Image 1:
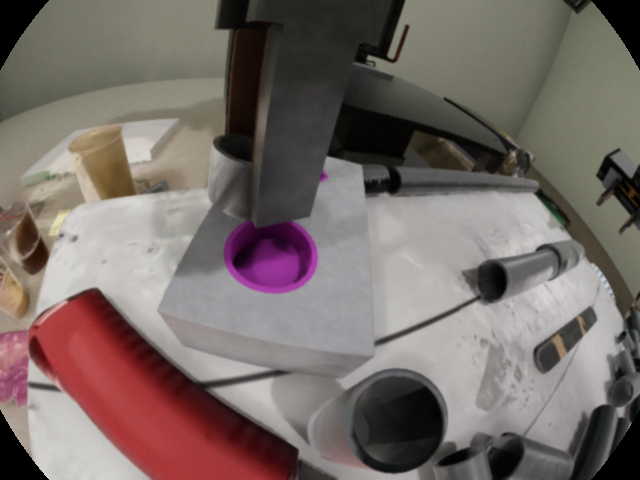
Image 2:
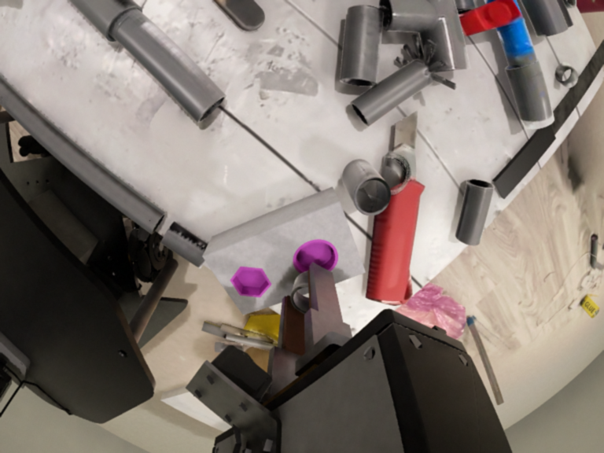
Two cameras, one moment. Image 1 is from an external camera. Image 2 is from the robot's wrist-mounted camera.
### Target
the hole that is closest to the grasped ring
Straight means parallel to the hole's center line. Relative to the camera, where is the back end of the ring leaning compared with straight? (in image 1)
Away from the camera
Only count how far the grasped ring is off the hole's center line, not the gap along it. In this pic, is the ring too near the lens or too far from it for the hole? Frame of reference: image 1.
Too far
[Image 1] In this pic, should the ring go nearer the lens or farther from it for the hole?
Nearer
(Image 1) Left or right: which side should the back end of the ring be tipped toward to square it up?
Left
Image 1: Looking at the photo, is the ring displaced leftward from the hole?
Yes
